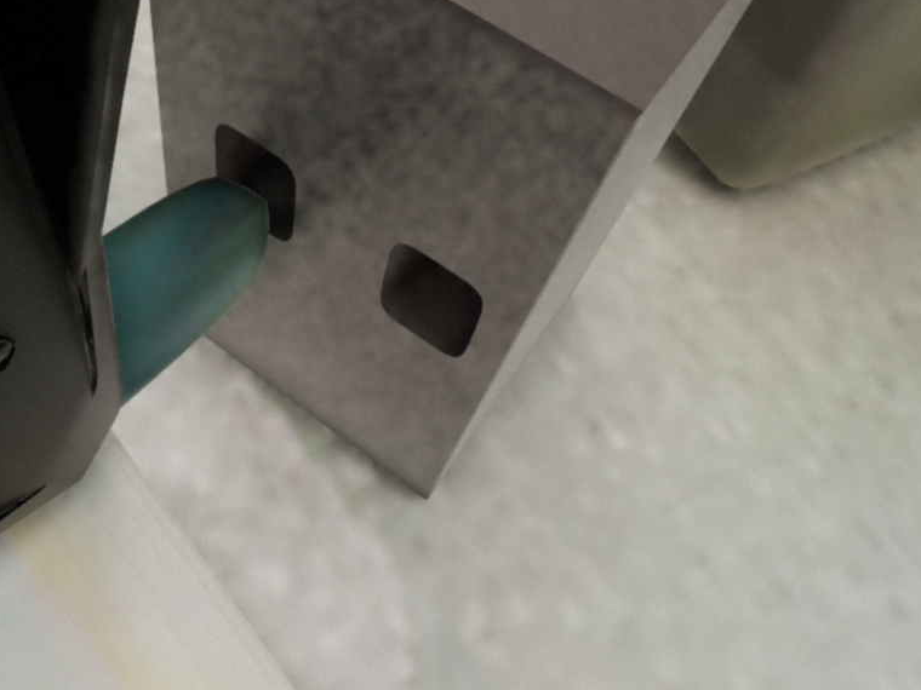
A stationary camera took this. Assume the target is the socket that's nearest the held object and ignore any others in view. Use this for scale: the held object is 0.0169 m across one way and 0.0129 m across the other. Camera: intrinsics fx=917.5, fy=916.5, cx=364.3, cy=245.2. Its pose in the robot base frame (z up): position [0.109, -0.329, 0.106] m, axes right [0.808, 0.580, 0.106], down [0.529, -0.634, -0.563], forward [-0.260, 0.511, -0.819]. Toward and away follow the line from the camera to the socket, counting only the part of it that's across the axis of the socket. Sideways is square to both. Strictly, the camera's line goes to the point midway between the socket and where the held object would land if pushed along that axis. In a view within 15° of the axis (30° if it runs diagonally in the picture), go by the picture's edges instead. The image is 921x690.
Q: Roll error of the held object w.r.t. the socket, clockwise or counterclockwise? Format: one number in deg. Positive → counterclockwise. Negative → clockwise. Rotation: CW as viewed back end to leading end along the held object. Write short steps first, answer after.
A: Across its leading end, its midline runs from (226, 199) to (275, 227)
Matched to the socket, that would run from (226, 196) to (274, 230)
So it's rolled about 7° counterclockwise
Answer: 7

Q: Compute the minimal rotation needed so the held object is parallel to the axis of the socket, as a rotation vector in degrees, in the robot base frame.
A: [10, 0, 0]

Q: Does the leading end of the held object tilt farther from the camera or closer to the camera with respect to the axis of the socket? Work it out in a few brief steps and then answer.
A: If it were straight, the held object would be seen about 63° from end-on
It's seen about 54° from end-on
Its back end leans 63 - 54 = 9° closer to the camera, so its leading end points farther from the camera
Answer: Farther

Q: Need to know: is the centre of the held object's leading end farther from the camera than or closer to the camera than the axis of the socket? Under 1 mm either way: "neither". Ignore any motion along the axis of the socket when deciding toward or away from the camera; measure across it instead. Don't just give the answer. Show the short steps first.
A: Leading end at (250, 213), socket at (254, 185)
Gap along the axis ≈ 0.6 mm
Pushed straight in, it lands at (253, 210)
Its miss has a component of 18.6 px farther from the camera
Scale that way ≈ 3.44 px/mm
Offset = 18.6 / 3.44 = 5.4 mm
Answer: Farther

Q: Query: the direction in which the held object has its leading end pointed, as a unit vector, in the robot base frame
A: [0.01, 0.98, -0.17]

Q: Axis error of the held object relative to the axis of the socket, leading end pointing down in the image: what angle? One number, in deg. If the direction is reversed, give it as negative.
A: 5

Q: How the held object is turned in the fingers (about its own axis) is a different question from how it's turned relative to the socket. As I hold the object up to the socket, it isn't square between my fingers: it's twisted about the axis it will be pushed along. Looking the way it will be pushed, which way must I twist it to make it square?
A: Clockwise
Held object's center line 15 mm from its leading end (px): (176, 271)
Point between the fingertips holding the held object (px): (69, 333)
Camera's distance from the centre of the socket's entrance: 12.4 cm
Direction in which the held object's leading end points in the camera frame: [0.56, -0.52, 0.64]
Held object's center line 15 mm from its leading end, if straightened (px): (176, 284)
